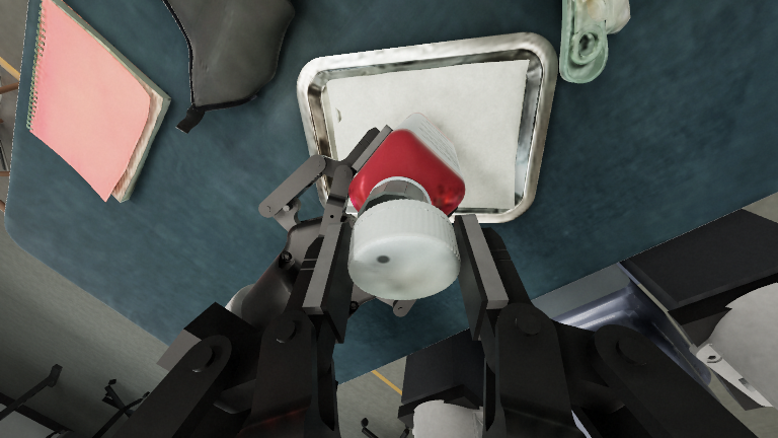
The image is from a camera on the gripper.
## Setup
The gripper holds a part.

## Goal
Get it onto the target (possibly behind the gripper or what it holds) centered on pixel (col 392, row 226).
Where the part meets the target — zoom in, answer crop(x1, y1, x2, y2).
crop(320, 120, 520, 320)
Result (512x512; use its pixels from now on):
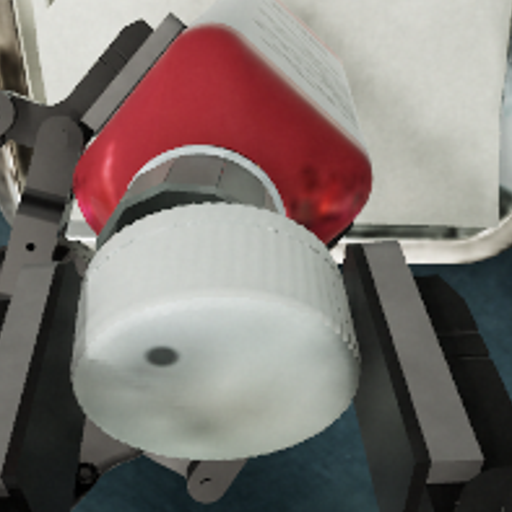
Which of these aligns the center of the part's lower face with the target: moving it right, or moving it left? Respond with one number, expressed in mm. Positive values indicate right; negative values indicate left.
-5
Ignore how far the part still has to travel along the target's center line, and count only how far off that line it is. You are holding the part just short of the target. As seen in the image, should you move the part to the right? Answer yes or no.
No
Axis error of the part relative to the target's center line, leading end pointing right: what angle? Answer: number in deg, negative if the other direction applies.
-13
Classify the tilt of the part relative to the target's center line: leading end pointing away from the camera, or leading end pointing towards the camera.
Towards
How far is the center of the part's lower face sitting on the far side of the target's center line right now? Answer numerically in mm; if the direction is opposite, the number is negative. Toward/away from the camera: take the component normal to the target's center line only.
-5
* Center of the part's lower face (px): (210, 299)
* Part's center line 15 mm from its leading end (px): (214, 377)
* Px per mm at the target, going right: 5.5
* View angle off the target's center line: 30°
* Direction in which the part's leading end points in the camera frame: [0.00, -0.70, 0.72]
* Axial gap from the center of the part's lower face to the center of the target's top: 14 mm
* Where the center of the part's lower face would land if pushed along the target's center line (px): (221, 259)
